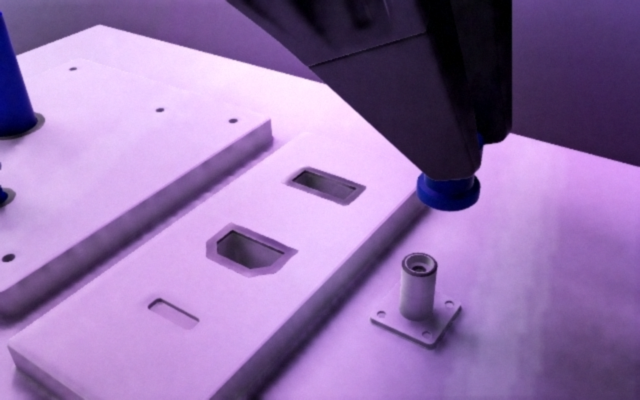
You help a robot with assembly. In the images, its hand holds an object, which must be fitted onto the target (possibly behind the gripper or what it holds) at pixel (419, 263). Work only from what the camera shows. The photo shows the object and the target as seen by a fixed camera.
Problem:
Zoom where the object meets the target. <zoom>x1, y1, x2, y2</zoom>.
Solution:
<zoom>340, 140, 480, 280</zoom>
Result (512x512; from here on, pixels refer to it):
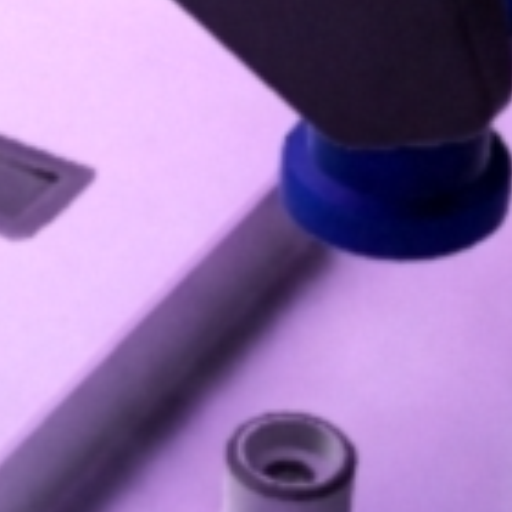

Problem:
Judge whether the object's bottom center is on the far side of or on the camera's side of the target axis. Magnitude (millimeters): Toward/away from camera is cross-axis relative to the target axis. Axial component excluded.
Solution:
far side, 8.4 mm

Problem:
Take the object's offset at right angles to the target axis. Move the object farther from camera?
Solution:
No

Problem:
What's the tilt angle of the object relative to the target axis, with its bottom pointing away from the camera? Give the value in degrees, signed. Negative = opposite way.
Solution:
1.8

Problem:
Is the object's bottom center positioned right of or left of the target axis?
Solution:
right

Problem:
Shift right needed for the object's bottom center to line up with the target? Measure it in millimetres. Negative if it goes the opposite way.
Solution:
-4.9

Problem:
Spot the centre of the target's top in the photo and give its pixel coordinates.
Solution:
(290, 450)

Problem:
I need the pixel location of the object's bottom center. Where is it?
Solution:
(392, 197)

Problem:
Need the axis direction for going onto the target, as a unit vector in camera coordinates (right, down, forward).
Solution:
[0.03, 0.82, 0.57]

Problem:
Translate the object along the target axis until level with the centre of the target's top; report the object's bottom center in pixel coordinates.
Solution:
(374, 377)
